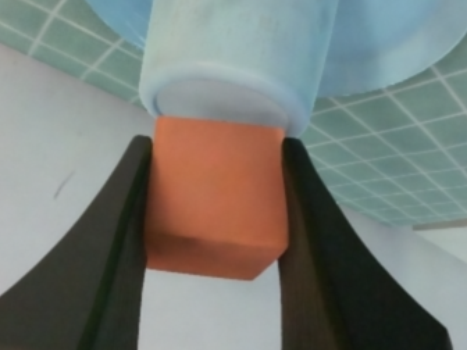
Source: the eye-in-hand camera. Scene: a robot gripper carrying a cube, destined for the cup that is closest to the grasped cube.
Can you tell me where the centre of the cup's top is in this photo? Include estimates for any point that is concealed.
[221, 114]
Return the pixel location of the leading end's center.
[212, 153]
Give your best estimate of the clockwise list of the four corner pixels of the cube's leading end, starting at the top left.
[156, 113], [286, 128], [255, 184], [152, 174]
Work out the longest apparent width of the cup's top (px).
172 px
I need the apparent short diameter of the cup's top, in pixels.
76 px
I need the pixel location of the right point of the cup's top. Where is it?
[304, 133]
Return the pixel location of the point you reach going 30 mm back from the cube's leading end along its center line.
[208, 249]
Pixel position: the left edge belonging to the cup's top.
[138, 98]
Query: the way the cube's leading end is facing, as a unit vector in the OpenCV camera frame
[0.04, -0.88, 0.47]
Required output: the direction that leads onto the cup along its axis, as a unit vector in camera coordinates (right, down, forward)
[0.20, -0.93, 0.31]
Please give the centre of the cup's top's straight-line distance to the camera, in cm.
13.5 cm
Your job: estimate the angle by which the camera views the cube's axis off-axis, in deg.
60°
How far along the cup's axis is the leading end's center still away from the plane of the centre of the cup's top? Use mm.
15.2 mm
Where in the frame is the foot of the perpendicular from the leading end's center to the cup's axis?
[212, 158]
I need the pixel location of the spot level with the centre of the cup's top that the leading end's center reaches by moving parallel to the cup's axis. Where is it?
[222, 109]
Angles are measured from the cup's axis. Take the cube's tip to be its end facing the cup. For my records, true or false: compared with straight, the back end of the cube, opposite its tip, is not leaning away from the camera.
True
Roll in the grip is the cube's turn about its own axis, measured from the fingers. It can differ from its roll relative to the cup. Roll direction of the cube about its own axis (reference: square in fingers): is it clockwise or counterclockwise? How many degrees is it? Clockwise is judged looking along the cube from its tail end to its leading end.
clockwise, 6°
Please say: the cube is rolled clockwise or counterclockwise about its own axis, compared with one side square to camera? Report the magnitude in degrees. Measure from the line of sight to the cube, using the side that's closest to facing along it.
clockwise, 7°
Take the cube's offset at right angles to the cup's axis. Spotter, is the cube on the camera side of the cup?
Yes
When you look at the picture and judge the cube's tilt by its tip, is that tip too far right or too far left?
The tip is too far left.
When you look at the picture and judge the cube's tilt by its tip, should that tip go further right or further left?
The tip should go further right.
